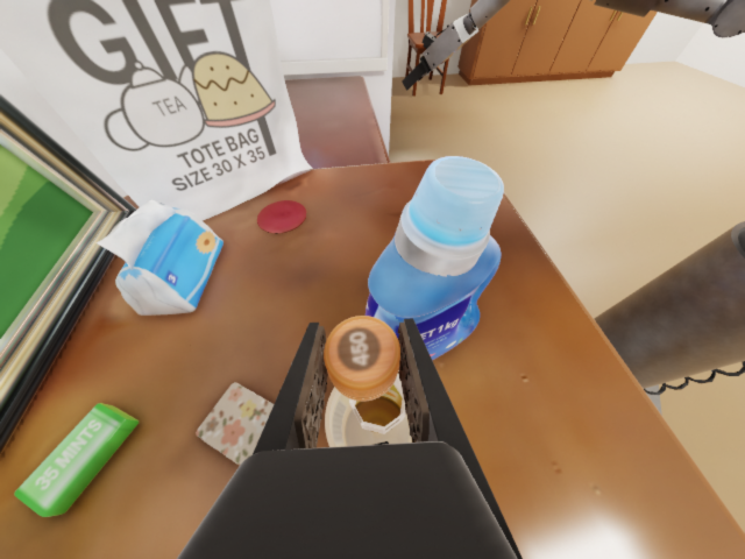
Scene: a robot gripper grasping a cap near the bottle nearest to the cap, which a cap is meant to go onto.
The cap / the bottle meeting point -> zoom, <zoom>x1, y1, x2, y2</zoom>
<zoom>250, 270, 440, 460</zoom>
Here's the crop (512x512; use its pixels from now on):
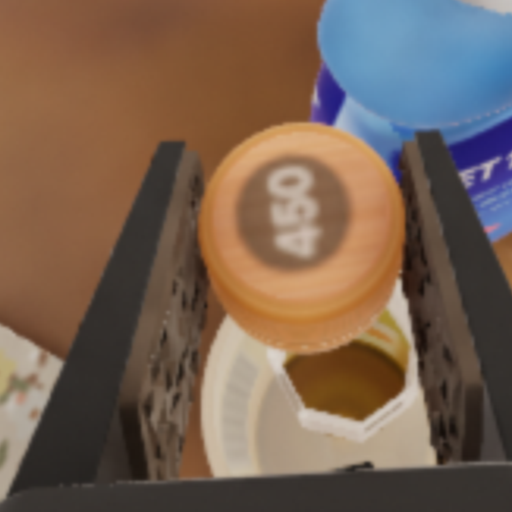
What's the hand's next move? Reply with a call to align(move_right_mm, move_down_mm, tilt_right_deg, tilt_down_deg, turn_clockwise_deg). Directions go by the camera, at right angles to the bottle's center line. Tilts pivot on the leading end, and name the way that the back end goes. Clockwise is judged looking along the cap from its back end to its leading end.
align(6.9, 13.0, 0, 1, 0)
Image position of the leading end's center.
x=306, y=251
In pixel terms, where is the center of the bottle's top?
x=347, y=340
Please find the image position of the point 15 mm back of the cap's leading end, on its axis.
x=302, y=219
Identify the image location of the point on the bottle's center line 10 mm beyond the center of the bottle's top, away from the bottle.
x=348, y=326
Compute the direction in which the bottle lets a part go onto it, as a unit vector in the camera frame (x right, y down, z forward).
[0.01, 0.58, 0.81]
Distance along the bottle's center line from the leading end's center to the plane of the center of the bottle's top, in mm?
Hard to tell when looking along the axis: probably 0 to 9 mm. A side view would settle it.
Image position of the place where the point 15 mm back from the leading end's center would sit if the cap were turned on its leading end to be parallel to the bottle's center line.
x=302, y=220
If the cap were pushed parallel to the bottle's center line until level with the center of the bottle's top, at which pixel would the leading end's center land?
x=307, y=259
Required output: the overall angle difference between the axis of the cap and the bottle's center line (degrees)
1 degree
